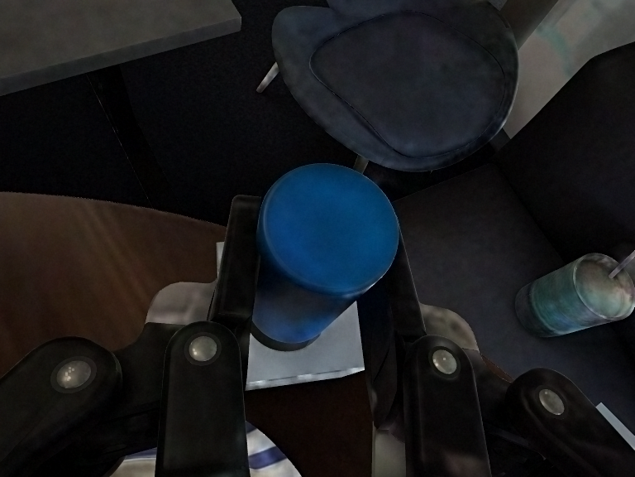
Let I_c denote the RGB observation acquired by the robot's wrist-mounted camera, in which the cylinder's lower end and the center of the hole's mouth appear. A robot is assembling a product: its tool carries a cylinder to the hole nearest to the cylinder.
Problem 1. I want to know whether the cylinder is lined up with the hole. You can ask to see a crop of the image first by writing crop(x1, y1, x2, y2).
crop(120, 170, 350, 400)
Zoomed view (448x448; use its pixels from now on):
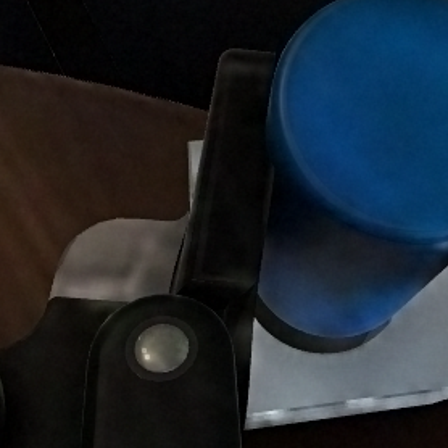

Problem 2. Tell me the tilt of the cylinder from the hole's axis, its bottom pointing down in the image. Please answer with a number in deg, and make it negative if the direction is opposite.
1

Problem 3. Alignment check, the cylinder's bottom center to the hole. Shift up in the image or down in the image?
up

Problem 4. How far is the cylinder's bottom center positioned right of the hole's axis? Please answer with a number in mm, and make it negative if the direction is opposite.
-1.3

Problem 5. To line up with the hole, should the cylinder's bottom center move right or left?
right
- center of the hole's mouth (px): (324, 266)
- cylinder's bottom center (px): (333, 250)
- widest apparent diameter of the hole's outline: 170 px
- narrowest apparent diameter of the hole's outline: 165 px
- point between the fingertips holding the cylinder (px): (373, 123)
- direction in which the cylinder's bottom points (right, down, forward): [-0.19, 0.37, 0.91]
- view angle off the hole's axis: 15°
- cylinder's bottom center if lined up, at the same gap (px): (341, 237)
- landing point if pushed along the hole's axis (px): (317, 277)
